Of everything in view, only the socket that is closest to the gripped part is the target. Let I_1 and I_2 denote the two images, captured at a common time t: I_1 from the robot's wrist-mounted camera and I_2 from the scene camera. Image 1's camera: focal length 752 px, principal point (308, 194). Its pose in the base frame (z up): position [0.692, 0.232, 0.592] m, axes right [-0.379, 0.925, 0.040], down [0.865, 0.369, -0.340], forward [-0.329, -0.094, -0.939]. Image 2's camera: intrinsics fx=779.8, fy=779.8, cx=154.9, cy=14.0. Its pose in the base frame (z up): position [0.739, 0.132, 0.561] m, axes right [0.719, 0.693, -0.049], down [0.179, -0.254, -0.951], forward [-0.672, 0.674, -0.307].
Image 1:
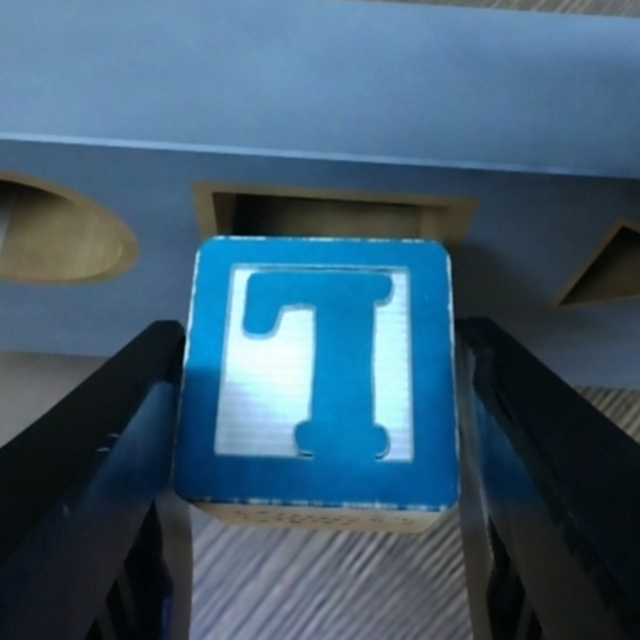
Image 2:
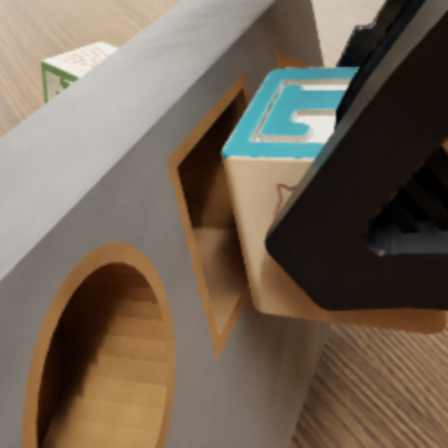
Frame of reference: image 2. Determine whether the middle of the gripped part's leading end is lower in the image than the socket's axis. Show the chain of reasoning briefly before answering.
Leading end at (260, 183), socket at (231, 203)
Gap along the axis ≈ 6.4 mm
Pushed straight in, it lands at (226, 183)
Its miss has a component of 20.0 px up in the image
Scale that way ≈ 5.75 px/mm
Offset = 20.0 / 5.75 = 3.5 mm
Final answer: No

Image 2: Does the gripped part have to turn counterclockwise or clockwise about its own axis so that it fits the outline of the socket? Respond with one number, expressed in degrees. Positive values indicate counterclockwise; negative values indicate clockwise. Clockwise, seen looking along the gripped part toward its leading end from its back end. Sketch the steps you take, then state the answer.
Across its leading end, its midline runs from (245, 107) to (274, 253)
Matched to the socket, that would run from (247, 104) to (272, 257)
So it's rolled about 5° counterclockwise
Final answer: -5

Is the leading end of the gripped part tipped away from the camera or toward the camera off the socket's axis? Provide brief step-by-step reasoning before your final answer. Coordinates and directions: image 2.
If it were straight, the gripped part would be seen about 69° from end-on
It's seen about 71° from end-on
Its back end leans 71 - 69 = 2° away from the camera, so its leading end points toward the camera
Final answer: Toward

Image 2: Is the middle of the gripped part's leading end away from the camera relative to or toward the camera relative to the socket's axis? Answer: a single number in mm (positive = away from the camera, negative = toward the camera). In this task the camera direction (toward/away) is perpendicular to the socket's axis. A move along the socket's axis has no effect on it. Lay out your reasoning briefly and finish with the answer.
Image 2: leading end at (260, 183), socket at (231, 203)
Image 1: leading end at (325, 281), socket at (327, 253)
Let g be the gap along the axis, d the offset away from image 2's camera, and s the offset downward in image 2
s ≈ -3.5 mm
In image 2 it looks 5.0 mm out along the axis: 0.92 g + 0.39 d + 0.01 s = 5.0
In image 1 it looks -0.1 mm across the axis (right is positive): 0.85 d - 0.53 s = -0.1
Solving: g = 6.4 mm, d = -2.3 mm
Final answer: -2.3
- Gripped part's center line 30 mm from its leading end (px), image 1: (318, 516)
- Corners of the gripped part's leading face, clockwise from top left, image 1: (200, 234), (446, 238), (424, 319), (233, 314)
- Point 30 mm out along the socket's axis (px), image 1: (318, 465)
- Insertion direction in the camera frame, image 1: [0.05, -0.85, 0.52]
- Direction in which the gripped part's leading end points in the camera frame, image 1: [0.04, -0.88, 0.47]
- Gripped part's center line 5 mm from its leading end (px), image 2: (288, 184)
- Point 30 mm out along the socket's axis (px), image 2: (403, 205)
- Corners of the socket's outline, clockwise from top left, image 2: (242, 87), (274, 231), (219, 336), (176, 167)
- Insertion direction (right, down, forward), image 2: [-0.88, 0.10, 0.47]
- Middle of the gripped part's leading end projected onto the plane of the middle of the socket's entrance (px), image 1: (327, 240)

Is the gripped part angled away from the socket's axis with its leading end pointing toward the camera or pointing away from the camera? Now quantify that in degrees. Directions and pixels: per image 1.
Toward, 3 degrees

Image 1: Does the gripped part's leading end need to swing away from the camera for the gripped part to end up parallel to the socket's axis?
Yes
